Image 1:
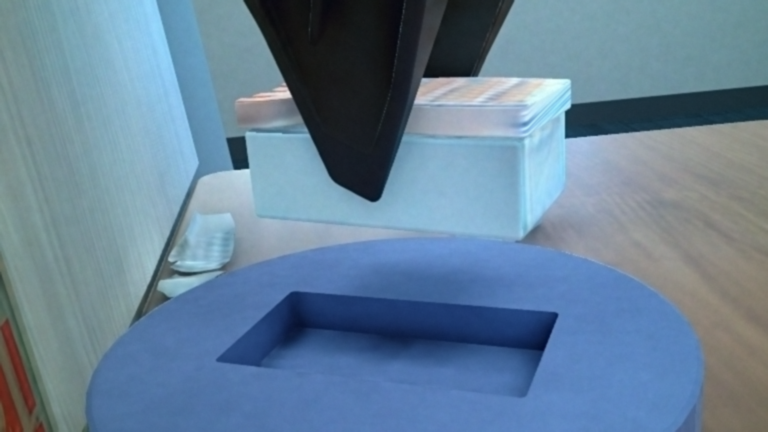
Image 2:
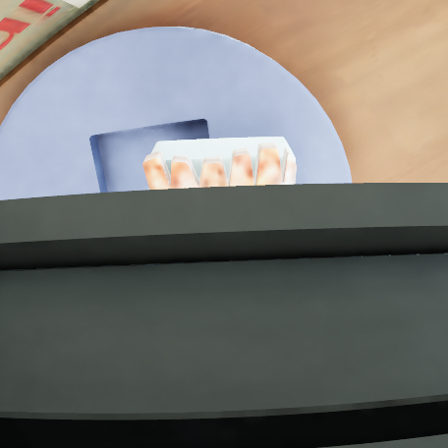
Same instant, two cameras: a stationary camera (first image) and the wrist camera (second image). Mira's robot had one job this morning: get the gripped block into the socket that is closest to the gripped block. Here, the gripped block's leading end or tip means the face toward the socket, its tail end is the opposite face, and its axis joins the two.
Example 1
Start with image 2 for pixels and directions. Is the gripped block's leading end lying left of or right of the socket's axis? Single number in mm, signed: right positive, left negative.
20.4

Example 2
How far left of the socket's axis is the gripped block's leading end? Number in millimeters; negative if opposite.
-20.4

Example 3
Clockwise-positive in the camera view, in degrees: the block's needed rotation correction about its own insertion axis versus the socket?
-5°

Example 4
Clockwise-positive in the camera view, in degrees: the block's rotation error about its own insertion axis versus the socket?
5°

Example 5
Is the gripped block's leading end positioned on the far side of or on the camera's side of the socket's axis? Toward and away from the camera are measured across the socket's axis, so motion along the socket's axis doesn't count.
Camera's side

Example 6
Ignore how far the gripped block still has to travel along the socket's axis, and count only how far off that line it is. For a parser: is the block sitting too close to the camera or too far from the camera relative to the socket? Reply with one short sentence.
It is too close to the camera.
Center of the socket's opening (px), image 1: (390, 336)
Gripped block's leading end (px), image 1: (410, 205)
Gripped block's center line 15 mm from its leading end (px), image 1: (406, 145)
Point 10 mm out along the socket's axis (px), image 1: (387, 296)
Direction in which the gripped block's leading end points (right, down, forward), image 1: [0.07, 0.95, 0.32]
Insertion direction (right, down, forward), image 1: [0.08, 0.95, 0.31]
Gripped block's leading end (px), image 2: (224, 245)
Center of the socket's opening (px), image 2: (163, 224)
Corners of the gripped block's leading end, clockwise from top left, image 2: (155, 140), (284, 135), (282, 334), (173, 338)
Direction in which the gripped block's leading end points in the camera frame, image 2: [-0.04, -0.46, 0.89]
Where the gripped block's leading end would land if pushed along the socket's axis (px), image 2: (222, 215)
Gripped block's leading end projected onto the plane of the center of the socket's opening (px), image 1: (417, 299)
